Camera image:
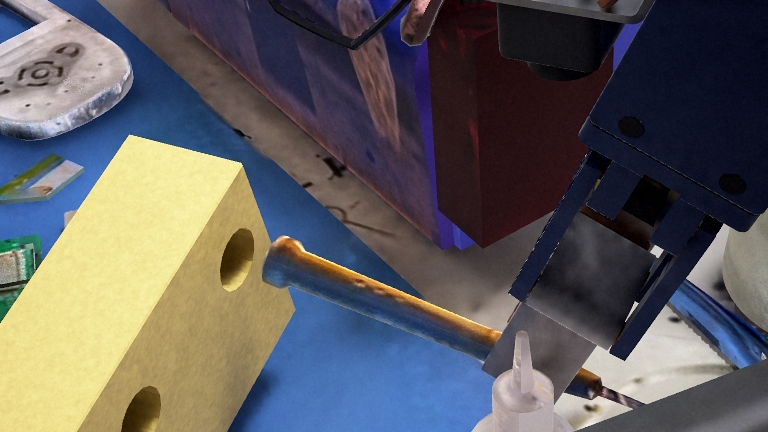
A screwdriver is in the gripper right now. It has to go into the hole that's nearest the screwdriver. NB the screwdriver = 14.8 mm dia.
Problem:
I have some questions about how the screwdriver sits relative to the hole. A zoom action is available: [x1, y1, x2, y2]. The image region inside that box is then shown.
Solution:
[140, 150, 410, 420]
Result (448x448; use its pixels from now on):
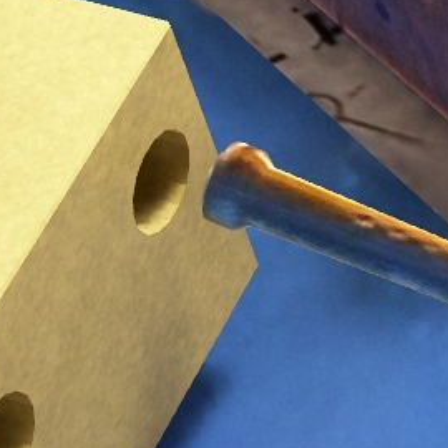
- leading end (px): [216, 178]
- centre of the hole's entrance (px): [161, 181]
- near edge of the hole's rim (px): [136, 174]
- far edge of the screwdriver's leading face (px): [228, 181]
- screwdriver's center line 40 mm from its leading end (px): [424, 262]
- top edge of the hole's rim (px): [176, 128]
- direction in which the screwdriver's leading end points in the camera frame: [-0.91, -0.35, 0.24]
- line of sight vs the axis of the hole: 63°
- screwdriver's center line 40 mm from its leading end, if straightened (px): [422, 235]
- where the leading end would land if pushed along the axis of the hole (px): [178, 167]
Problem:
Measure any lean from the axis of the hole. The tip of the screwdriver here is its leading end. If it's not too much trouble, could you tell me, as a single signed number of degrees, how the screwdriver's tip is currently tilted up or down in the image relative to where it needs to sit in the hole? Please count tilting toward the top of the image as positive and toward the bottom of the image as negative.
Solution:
+6°
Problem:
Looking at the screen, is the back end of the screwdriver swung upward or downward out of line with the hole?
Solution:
downward
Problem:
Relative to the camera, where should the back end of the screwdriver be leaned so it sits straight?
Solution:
Toward the camera
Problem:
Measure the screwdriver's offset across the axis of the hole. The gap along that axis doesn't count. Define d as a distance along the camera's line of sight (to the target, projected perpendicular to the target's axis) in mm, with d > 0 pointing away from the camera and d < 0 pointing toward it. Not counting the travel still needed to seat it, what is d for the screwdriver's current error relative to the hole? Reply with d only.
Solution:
4.6
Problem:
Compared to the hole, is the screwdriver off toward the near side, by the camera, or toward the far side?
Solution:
Toward the far side, 4.6 mm.
